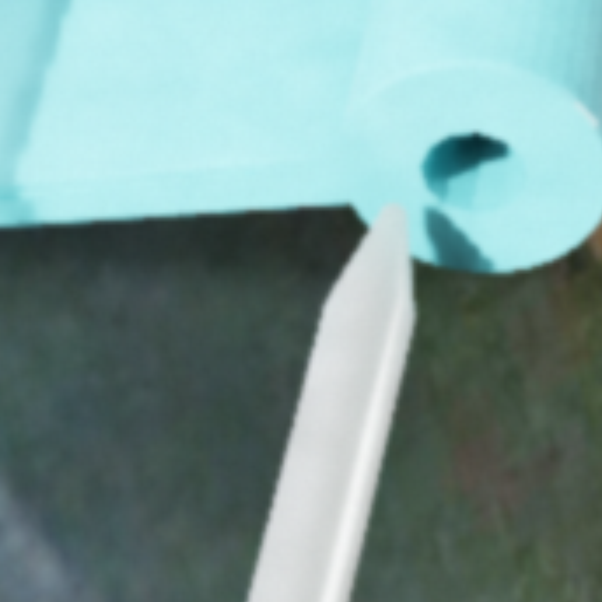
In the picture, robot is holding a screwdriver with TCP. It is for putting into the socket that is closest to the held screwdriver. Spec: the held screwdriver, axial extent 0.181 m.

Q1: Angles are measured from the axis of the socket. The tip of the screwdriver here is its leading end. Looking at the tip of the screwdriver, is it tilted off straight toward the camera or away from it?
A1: Toward

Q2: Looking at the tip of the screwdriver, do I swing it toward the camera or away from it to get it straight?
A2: Away

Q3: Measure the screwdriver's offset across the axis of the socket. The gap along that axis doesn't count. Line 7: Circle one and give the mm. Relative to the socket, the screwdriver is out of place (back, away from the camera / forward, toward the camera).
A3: Back, away from the camera, 1.5 mm

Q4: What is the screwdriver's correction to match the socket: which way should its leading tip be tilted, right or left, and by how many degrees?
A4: Left, 2 degrees

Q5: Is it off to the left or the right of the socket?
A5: left

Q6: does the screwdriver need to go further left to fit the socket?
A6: no

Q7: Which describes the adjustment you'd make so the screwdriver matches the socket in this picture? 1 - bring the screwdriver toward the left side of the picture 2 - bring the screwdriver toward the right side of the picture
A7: 2
